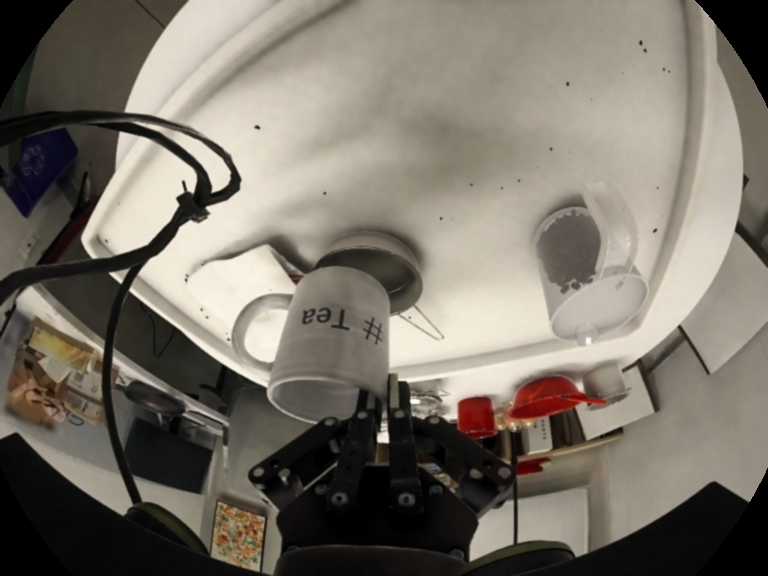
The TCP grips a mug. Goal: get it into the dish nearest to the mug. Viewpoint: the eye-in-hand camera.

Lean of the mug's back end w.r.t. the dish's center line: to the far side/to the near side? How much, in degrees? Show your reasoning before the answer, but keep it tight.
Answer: If it were straight, the mug would be seen about 55° from end-on
It's seen about 47° from end-on
Its back end leans 55 - 47 = 8° to the near side, so its leading end points to the far side
=> near side, 8 degrees
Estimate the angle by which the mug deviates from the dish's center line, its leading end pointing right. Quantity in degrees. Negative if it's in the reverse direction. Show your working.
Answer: Leading end at (341, 302)
50 mm back along its center line: (334, 351)
If it were straight, that would be at (332, 355)
The difference has a component of 1.9 px right
At about 1.33 px/mm, that's 1.9 / 1.33 = 1.4 mm
Its back end leans asin(1.4 / 50) = 2° that way, so its leading end points left
=> -2
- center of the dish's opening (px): (366, 288)
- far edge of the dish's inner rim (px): (360, 315)
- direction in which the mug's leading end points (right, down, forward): [0.01, -0.69, 0.72]
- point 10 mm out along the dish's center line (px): (365, 297)
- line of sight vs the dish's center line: 52 degrees
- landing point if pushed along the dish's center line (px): (344, 287)
